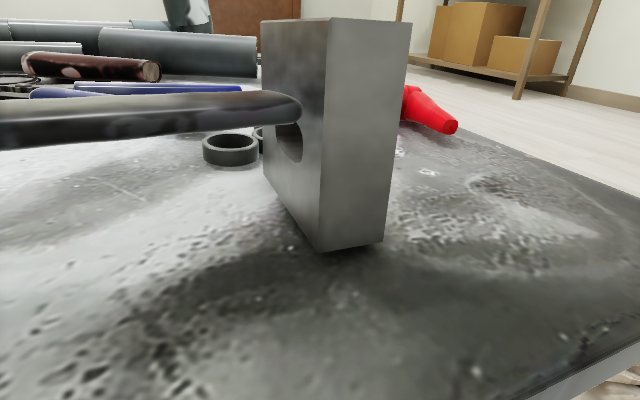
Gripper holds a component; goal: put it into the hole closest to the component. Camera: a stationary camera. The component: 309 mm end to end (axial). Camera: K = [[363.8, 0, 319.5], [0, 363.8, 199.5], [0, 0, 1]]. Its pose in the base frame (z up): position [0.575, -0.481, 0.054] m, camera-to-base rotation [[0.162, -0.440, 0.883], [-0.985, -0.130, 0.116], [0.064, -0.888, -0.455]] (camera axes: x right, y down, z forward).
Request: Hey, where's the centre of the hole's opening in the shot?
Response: [287, 136]
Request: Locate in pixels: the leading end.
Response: [288, 105]
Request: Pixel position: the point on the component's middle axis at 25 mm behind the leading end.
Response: [175, 112]
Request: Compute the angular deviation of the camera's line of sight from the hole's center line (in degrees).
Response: 73.6
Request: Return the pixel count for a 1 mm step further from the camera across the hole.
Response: 1.0
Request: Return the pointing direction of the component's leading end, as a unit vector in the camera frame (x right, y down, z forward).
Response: [0.86, -0.18, 0.47]
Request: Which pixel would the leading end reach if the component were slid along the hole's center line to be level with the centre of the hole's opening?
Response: [302, 104]
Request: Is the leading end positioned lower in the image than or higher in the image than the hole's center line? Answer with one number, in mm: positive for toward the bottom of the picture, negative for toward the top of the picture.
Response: -8
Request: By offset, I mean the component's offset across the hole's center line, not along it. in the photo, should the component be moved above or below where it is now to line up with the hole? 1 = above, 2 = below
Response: 2
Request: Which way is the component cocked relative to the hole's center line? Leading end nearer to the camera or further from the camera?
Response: Further
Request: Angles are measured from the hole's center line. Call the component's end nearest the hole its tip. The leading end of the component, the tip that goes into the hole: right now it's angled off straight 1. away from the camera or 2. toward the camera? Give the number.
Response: 1
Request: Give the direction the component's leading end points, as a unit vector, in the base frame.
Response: [0.64, -0.77, 0.00]
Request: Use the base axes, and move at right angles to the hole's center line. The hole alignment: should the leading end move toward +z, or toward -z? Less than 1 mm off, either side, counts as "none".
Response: -z
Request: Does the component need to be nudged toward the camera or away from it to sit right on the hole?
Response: Away from it
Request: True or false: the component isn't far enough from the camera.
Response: True
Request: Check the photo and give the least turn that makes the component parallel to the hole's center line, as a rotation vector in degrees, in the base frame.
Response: [0, 0, -9]
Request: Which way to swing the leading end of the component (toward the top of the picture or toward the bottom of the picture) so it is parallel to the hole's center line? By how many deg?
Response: 2.5° down
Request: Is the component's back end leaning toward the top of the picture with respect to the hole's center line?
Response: No
